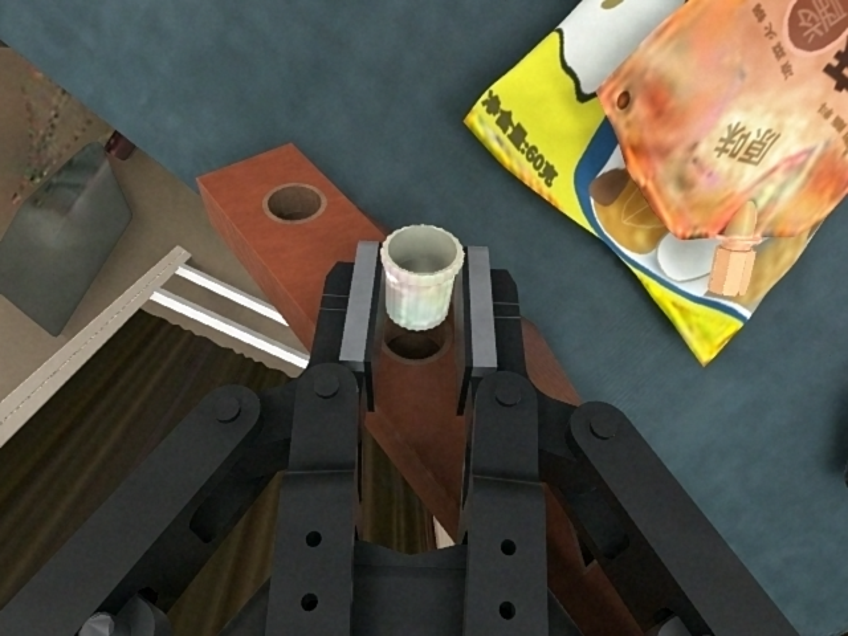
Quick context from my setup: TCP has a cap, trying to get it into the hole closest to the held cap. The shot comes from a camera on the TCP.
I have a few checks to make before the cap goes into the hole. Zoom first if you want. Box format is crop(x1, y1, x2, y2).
crop(310, 230, 500, 420)
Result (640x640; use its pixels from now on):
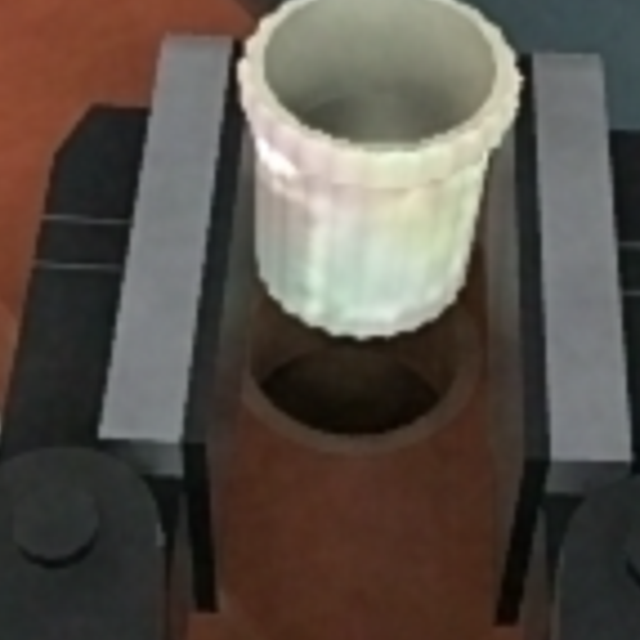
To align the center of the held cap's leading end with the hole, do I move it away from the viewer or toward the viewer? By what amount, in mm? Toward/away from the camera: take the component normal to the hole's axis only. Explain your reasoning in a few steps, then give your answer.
Leading end at [360, 271], hole at [352, 347]
Gap along the axis ≈ 12.5 mm
Pushed straight in, it lands at [355, 364]
Its miss has a component of 16.1 px toward the viewer
Scale that way ≈ 9.54 px/mm
Offset = 16.1 / 9.54 = 1.7 mm
So: 1.7 mm away
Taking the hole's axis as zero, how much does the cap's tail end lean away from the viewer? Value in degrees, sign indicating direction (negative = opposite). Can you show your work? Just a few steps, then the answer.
If it were straight, the cap would be seen about 39° from end-on
It's seen about 42° from end-on
Its tail end leans 42 - 39 = 3° away from the viewer, so its leading end points toward the viewer
So: 3
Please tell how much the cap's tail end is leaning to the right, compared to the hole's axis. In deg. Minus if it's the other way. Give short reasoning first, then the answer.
Leading end at [360, 271]
20 mm back along its center line: [369, 81]
If it were straight, that would be at [370, 94]
The difference has a component of 1.6 px to the left
At about 14.1 px/mm, that's 1.6 / 14.1 = 0.1 mm
Its tail end leans asin(0.1 / 20) = 0° that way
So: 0
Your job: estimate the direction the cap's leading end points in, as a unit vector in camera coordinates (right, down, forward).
[-0.04, 0.66, 0.75]
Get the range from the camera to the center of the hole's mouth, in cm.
16.0 cm
